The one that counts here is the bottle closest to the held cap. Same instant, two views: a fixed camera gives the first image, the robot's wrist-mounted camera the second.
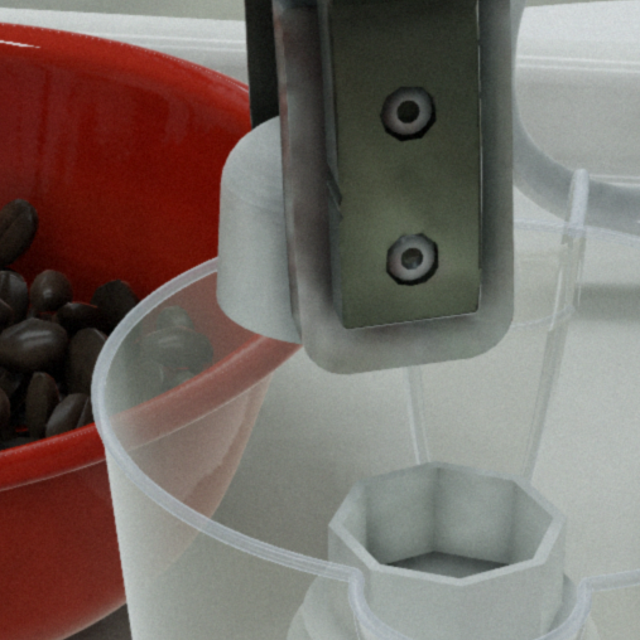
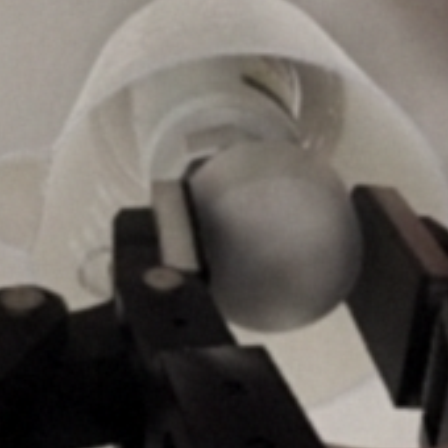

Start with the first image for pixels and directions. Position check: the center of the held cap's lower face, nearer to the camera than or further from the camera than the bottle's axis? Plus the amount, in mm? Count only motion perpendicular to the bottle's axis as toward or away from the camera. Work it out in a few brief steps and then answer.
The first image: leading end at (369, 282), bottle at (448, 521)
The second image: leading end at (262, 225), bottle at (226, 200)
Let g be the gap along the axis, d the offset away from the first image's camera, and s the offset to the right in the first image
s ≈ -9.1 mm
In the first image it looks 24.8 mm out along the axis: 0.85 g + 0.52 d + 0.01 s = 24.8
In the second image it looks 5.8 mm across the axis (right is positive): 0.93 d - 0.36 s = 5.8
Solving: g = 27.6 mm, d = 2.7 mm
Final answer: Further, 2.7 mm

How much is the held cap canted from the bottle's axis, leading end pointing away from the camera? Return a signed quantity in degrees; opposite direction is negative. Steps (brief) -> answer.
If it were straight, the held cap would be seen about 64° from end-on
It's seen about 67° from end-on
Its back end leans 67 - 64 = 3° further from the camera, so its leading end points nearer to the camera
Final answer: -3

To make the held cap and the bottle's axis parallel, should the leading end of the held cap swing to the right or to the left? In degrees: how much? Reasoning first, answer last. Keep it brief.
Leading end at (369, 282)
10 mm back along its center line: (363, 193)
If it were straight, that would be at (370, 195)
The difference has a component of 7.0 px to the left
At about 9.7 px/mm, that's 7.0 / 9.7 = 0.7 mm
Its back end leans asin(0.7 / 10) = 4° that way, so its leading end points to the right
Final answer: Left, 4°

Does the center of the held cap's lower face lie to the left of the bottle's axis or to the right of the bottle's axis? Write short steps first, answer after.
Leading end at (369, 282), bottle at (448, 521)
Gap along the axis ≈ 27.5 mm
Pushed straight on, it lands at (366, 506)
Its miss has a component of 82.1 px to the left
Scale that way ≈ 9.02 px/mm
Offset = 82.1 / 9.02 = 9.1 mm
Final answer: Left
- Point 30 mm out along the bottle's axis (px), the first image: (456, 275)
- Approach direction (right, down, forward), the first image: [-0.02, 0.82, 0.58]
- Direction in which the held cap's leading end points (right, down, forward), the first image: [0.05, 0.85, 0.53]
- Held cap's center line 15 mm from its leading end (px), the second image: (277, 263)
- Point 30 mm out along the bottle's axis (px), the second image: (236, 272)
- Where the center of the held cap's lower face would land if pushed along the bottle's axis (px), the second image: (249, 163)

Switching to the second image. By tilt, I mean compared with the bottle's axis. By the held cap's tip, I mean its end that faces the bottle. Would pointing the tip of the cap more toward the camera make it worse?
No

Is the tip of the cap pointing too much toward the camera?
No
